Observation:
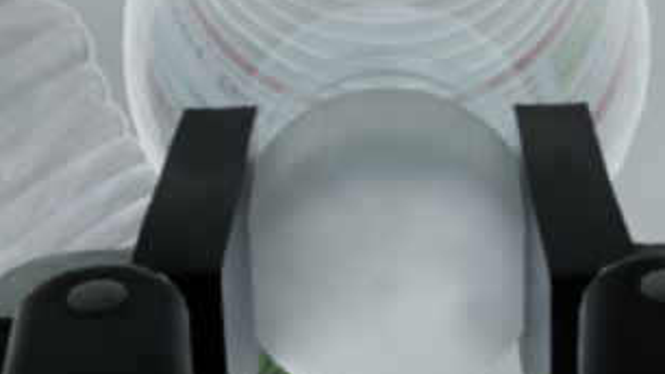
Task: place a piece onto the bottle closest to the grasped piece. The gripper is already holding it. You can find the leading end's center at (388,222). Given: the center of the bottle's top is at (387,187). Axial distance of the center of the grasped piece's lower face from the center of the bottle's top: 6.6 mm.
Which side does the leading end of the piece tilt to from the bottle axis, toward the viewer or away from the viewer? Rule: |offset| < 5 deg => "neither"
neither

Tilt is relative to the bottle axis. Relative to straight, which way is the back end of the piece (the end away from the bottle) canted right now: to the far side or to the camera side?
Camera side

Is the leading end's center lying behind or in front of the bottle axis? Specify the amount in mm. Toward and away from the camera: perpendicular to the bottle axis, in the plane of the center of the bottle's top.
behind, 0.2 mm
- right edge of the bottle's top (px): (532,183)
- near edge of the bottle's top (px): (383,54)
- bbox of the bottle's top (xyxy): [244, 55, 531, 310]
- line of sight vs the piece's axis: 26.9 deg
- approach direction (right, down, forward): [-0.02, -0.41, 0.91]
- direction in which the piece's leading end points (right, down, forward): [0.00, -0.37, 0.93]
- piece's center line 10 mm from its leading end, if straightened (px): (389,277)
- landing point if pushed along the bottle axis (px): (387,189)
